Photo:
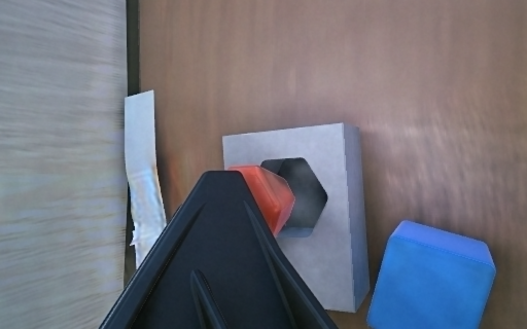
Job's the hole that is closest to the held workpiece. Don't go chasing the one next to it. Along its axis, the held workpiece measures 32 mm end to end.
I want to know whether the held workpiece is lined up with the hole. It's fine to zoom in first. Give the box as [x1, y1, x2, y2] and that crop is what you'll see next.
[210, 100, 350, 240]
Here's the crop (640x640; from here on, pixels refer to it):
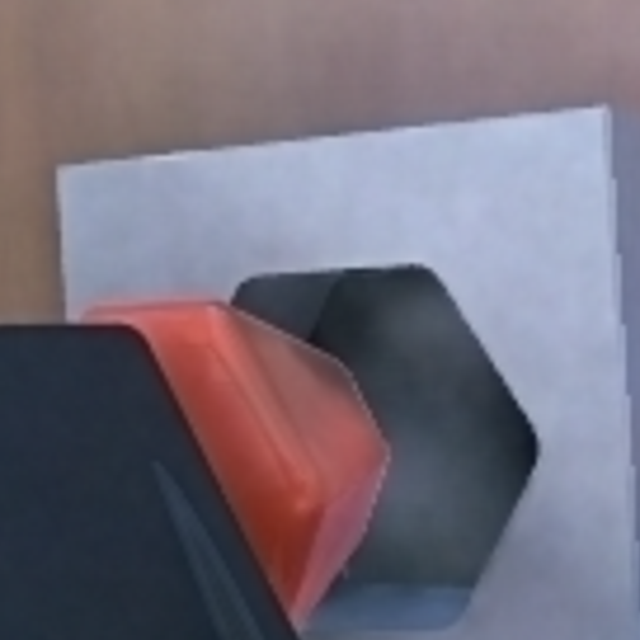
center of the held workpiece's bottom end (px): [315, 448]
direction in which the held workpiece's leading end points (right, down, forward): [0.72, -0.12, 0.68]
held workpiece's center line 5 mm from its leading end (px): [268, 460]
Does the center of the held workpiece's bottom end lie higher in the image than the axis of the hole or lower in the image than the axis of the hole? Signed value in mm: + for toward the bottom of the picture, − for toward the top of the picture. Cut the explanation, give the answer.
-0.6
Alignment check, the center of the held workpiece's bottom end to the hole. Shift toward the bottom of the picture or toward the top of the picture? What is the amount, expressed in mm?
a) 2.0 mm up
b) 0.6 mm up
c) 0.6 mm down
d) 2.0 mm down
c
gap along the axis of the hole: 4.6 mm
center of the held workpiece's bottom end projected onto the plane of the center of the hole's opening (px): [340, 442]
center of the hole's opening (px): [344, 449]
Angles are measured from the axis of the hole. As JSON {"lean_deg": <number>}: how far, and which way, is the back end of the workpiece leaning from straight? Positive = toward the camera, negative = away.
{"lean_deg": -21}
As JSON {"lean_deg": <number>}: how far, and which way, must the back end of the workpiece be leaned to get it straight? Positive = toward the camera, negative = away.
{"lean_deg": 21}
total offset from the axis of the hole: 0.7 mm
